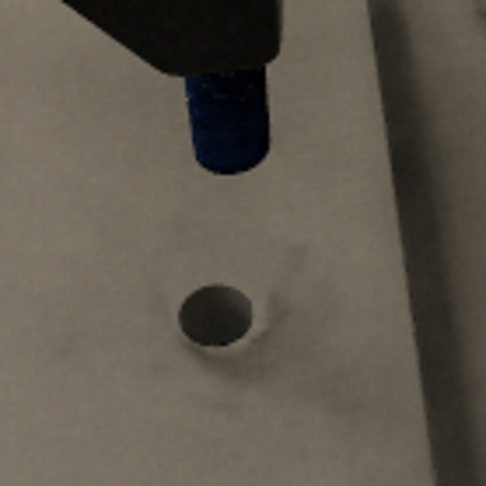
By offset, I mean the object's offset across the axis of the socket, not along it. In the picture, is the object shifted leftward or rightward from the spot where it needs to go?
It's shifted rightward.
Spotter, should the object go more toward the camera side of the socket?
Yes
